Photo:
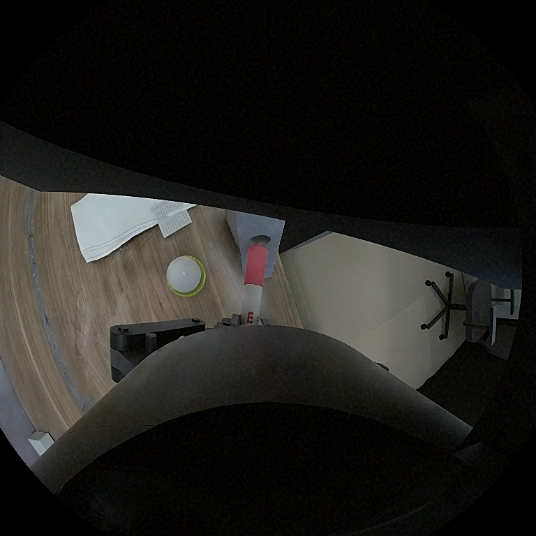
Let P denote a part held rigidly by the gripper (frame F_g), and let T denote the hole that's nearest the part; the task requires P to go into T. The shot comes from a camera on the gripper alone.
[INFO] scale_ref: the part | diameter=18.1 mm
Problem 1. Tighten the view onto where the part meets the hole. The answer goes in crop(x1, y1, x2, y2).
crop(200, 190, 310, 300)
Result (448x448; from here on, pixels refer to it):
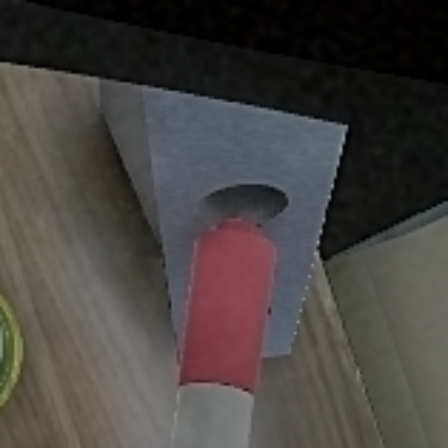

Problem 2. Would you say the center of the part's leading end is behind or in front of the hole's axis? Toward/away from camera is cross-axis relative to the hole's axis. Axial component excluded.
behind

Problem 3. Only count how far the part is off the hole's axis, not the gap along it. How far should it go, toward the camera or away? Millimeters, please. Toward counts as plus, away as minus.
+4 mm

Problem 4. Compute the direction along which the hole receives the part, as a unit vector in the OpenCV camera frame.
[-0.14, -0.93, 0.33]

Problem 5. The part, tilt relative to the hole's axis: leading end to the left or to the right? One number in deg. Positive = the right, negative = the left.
+14

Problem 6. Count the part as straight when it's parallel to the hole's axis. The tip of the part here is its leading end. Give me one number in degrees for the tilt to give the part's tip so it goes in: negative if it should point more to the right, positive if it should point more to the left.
+14°

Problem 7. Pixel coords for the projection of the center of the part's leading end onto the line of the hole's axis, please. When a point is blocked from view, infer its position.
(243, 219)

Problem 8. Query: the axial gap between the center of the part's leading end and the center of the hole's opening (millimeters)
3

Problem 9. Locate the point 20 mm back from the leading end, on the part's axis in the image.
(227, 310)

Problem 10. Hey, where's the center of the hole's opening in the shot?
(241, 206)

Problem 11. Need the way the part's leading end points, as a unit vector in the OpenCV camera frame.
[0.11, -0.93, 0.34]

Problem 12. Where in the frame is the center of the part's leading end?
(238, 227)
